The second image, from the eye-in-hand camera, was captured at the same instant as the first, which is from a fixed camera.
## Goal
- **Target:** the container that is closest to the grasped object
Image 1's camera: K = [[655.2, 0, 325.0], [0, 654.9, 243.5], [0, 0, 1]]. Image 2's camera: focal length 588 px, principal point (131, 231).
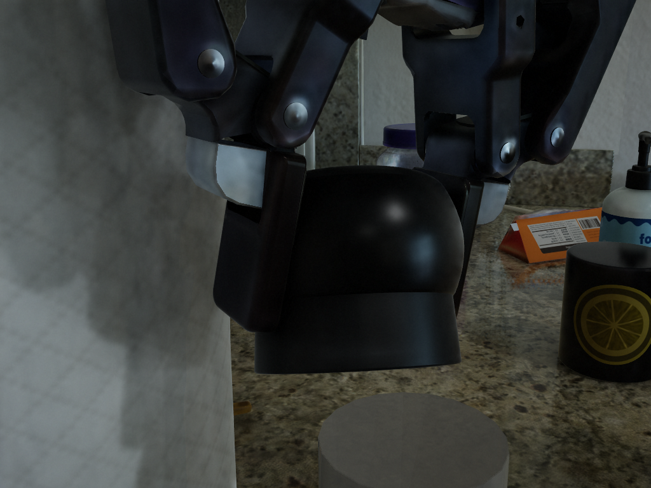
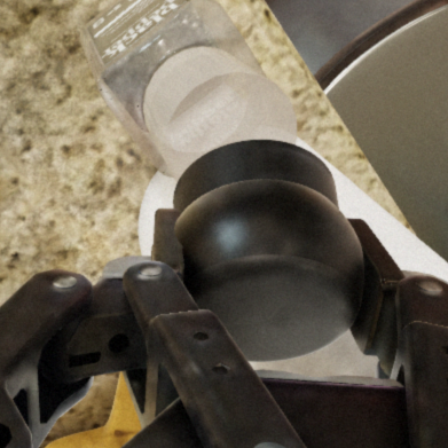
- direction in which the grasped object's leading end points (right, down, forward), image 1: [0.05, 0.99, -0.16]
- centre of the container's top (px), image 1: (412, 437)
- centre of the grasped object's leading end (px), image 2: (252, 200)

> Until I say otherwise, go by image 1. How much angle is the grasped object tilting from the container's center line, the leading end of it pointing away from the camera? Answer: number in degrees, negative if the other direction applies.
-24

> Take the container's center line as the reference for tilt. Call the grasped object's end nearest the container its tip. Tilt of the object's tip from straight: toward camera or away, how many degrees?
Toward, 24°
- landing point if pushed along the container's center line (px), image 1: (357, 415)
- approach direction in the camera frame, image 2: [-0.14, -0.45, 0.88]
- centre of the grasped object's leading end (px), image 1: (357, 367)

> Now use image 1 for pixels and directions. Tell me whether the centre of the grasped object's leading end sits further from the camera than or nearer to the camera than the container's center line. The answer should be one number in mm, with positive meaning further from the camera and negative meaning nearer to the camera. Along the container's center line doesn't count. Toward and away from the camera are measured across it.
8.7

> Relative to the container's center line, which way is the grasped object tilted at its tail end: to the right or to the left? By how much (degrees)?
4 degrees left

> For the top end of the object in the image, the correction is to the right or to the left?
right
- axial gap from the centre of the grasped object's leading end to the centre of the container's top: 12.3 mm
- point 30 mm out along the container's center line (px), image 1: (415, 310)
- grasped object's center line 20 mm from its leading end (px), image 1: (352, 282)
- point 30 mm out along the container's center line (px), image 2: (264, 177)
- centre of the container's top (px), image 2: (231, 140)
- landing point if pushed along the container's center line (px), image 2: (240, 184)
